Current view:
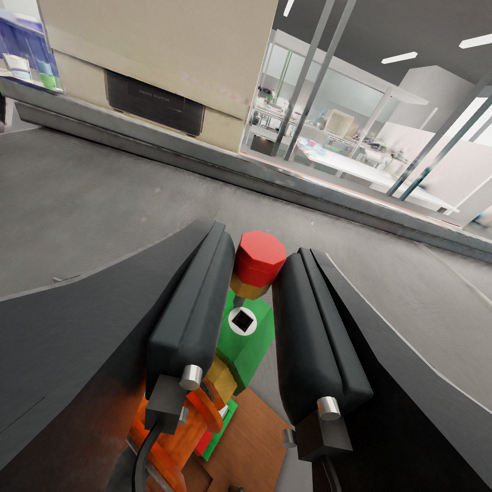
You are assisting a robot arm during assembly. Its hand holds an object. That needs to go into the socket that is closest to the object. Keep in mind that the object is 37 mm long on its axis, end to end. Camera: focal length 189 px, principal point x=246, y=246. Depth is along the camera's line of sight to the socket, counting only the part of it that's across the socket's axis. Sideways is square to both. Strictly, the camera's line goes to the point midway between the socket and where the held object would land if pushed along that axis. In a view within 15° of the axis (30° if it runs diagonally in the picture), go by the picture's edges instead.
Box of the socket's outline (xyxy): [232, 310, 252, 331]
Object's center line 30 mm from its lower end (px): x=257, y=259
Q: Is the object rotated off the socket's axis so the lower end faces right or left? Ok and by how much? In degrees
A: Right, 1°
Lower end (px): x=237, y=304
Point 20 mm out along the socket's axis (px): x=258, y=294
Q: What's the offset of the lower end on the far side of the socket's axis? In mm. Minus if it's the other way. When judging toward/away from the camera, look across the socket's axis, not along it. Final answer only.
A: 5.2
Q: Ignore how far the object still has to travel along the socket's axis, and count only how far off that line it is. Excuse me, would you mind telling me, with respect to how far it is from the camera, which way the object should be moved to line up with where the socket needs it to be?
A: Nearer the camera
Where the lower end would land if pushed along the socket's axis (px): x=236, y=305
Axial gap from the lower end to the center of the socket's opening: 0.6 mm
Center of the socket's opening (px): x=242, y=320
